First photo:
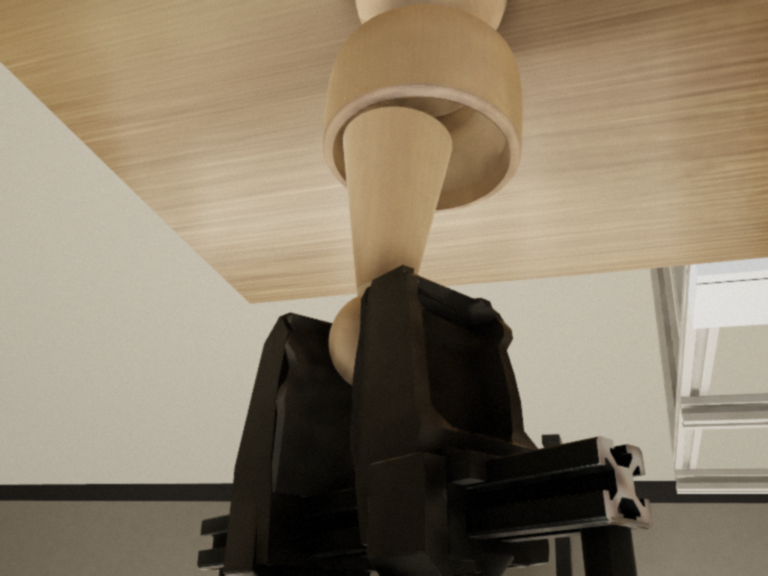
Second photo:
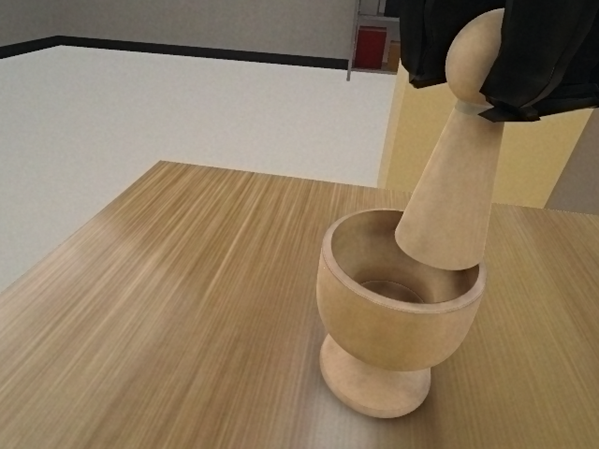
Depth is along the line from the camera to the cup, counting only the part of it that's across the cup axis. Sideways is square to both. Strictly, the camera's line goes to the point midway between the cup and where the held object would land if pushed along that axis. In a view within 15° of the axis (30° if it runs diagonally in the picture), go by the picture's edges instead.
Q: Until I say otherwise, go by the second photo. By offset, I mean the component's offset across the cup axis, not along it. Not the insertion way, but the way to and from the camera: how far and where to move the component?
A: 4.9 mm closer to the camera
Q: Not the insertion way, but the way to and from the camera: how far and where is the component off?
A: 4.9 mm too far from the camera
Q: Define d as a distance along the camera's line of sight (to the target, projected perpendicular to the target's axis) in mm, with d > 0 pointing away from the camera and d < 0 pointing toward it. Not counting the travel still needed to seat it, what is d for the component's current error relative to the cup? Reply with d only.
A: 4.9
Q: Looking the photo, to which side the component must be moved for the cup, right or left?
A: Left
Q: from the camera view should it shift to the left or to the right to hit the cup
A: to the left
